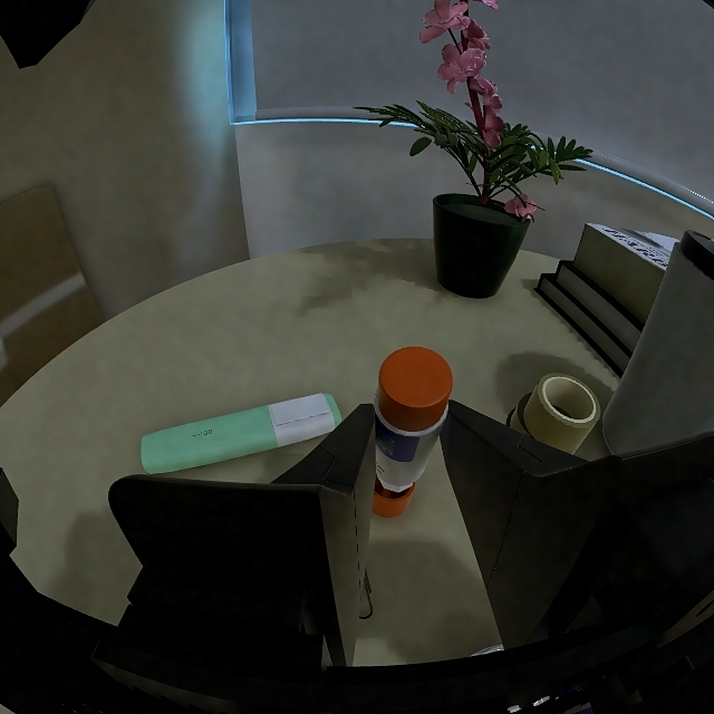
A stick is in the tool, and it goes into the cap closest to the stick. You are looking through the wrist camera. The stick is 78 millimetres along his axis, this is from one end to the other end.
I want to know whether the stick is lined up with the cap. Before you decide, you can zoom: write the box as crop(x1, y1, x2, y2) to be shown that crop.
crop(310, 360, 490, 540)
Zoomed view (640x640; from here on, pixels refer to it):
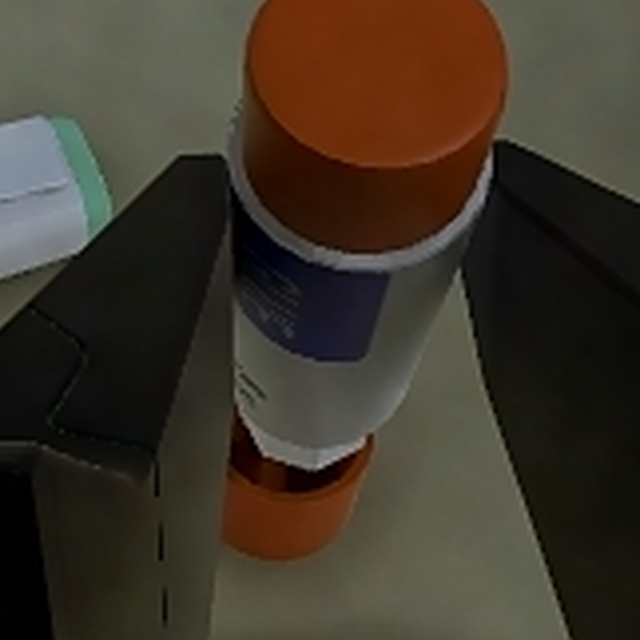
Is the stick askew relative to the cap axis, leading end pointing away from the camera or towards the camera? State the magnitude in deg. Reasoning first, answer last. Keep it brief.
Leading end at [308, 404]
50 mm back along its center line: [345, 230]
If it were straight, that would be at [372, 126]
The difference has a component of 97.0 px towards the camera
At about 8.39 px/mm, that's 97.0 / 8.39 = 11.6 mm
Its top leans asin(11.6 / 50) = 13° that way, so its leading end points away from the camera
Answer: away, 13°
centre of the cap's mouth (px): [290, 429]
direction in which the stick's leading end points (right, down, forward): [0.04, 0.59, 0.80]
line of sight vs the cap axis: 30°
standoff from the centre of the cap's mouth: 6.4 mm
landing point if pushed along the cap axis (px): [302, 430]
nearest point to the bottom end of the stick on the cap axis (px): [296, 404]
